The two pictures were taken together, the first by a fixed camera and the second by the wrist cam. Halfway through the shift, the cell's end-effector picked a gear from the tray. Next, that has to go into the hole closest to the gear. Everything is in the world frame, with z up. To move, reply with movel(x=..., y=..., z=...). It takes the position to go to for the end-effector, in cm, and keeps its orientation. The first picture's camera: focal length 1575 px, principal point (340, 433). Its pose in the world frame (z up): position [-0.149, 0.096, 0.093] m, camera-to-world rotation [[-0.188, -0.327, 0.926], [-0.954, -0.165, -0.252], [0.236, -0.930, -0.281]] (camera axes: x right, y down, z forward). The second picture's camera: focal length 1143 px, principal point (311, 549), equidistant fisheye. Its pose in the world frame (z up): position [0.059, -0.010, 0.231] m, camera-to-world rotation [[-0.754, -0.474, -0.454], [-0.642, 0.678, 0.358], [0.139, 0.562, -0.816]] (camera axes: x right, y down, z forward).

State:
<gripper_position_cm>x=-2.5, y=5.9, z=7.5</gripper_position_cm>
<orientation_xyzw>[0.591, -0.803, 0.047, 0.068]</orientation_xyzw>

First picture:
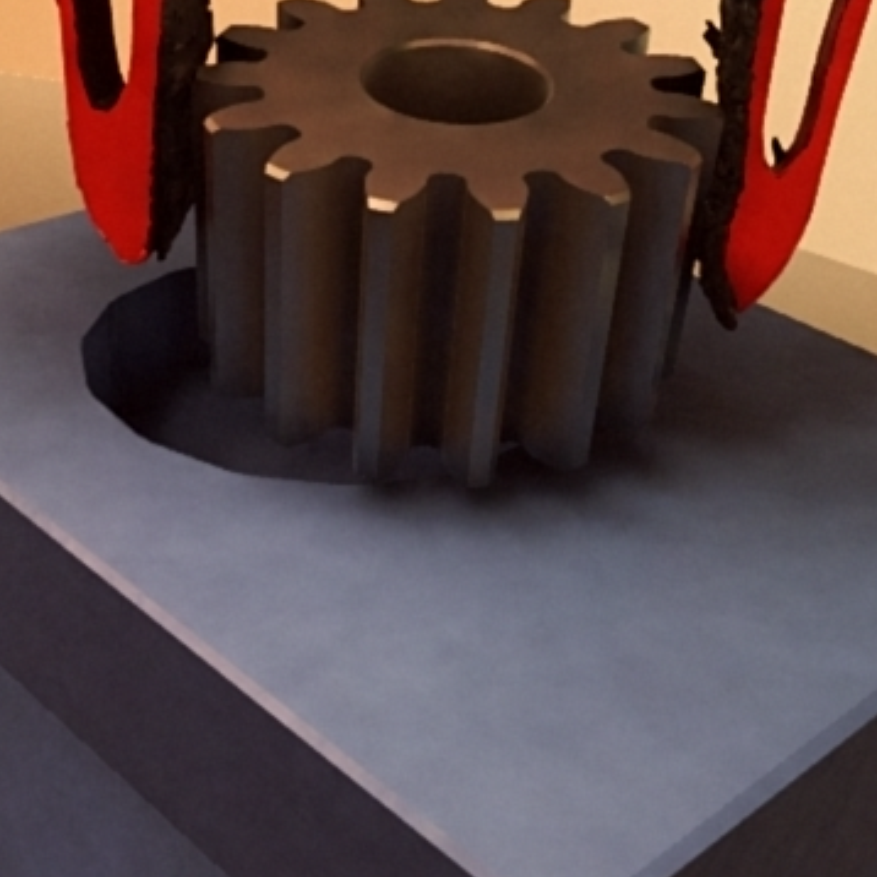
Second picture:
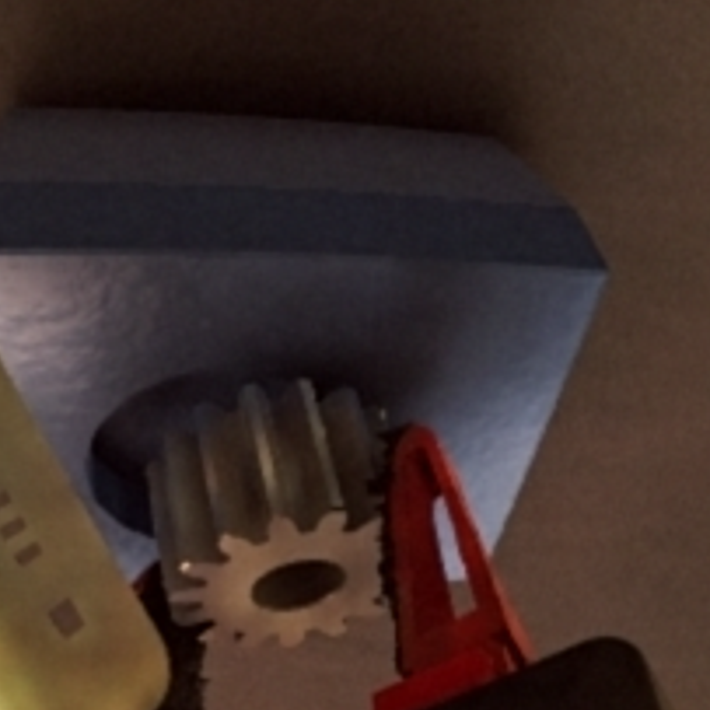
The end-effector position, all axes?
x=-2.5, y=5.9, z=7.5

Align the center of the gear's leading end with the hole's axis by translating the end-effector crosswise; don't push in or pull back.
movel(x=-2.0, y=6.8, z=7.4)
